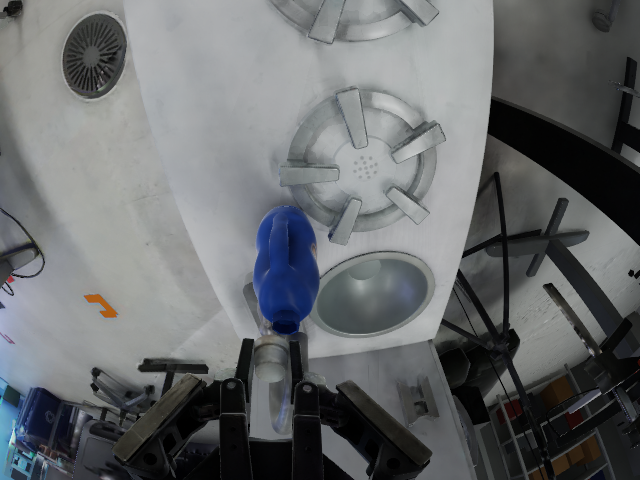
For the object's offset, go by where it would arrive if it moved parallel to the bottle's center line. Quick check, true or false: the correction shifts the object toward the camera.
True
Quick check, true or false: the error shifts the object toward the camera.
False
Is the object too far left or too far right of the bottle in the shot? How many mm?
Left, 9.5 mm
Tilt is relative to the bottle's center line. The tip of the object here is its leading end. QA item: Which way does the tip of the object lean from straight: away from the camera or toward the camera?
The tip leans 19.6° away from the camera.
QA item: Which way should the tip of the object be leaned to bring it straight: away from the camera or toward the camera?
The tip should be leaned 19.6° toward the camera.
